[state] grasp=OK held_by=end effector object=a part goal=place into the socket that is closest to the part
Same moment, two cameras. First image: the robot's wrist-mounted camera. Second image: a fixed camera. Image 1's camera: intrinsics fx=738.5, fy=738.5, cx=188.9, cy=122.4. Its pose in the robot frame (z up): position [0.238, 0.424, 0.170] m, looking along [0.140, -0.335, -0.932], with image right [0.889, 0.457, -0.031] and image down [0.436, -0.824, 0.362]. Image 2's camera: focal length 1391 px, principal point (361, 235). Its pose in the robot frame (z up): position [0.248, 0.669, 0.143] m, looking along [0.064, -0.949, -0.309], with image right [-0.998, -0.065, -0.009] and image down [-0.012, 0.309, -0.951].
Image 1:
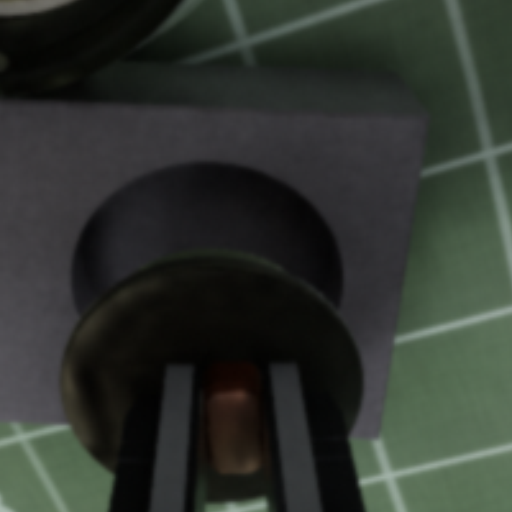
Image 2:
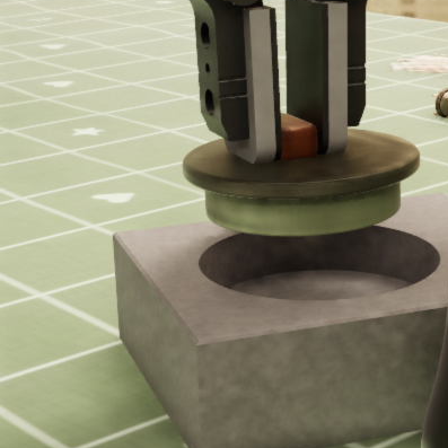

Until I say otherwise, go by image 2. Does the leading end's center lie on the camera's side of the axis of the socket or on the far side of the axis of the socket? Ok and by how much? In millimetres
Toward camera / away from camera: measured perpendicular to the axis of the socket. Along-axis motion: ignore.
far side, 6.9 mm
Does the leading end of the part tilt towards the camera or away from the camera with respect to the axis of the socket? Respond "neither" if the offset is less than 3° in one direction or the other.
neither
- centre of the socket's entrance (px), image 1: (206, 285)
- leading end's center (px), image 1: (210, 346)
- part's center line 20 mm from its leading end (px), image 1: (211, 417)
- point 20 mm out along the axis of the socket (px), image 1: (205, 343)
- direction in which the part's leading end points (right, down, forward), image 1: [0.02, -0.38, 0.92]
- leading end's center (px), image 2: (303, 208)
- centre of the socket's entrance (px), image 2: (319, 257)
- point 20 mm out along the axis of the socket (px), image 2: (318, 181)
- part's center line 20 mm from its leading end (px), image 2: (300, 130)
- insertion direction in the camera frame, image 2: [0.01, 0.95, 0.31]
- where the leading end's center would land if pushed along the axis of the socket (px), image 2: (304, 249)
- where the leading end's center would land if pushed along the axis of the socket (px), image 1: (210, 315)
